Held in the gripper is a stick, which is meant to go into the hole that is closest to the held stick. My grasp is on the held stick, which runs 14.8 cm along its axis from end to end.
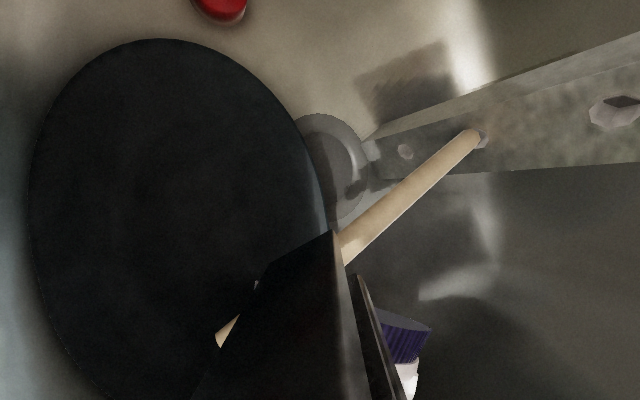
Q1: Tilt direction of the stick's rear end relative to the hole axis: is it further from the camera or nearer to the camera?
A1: nearer
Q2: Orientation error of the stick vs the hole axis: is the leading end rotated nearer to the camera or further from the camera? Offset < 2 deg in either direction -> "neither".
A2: further
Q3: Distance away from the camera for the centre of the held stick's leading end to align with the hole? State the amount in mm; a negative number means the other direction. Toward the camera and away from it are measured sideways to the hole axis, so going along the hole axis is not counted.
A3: -0.2
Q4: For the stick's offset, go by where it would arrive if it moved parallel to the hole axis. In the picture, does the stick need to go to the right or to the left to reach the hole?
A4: It needs to go to the right.
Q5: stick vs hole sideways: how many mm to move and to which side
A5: 2.2 mm, right
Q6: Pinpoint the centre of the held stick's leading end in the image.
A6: [469, 138]
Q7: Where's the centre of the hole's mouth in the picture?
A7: [475, 138]
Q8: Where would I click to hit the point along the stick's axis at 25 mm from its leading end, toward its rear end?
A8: [445, 159]
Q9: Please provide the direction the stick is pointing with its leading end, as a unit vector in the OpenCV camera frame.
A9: [0.74, -0.53, 0.42]
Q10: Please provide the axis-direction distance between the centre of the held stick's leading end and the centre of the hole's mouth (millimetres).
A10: 1.8 mm
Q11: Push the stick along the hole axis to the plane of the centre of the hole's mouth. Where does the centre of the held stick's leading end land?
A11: [471, 136]
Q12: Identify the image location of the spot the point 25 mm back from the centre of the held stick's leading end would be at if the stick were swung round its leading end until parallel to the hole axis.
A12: [445, 164]
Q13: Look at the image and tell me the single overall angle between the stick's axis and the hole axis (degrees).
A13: 7 deg
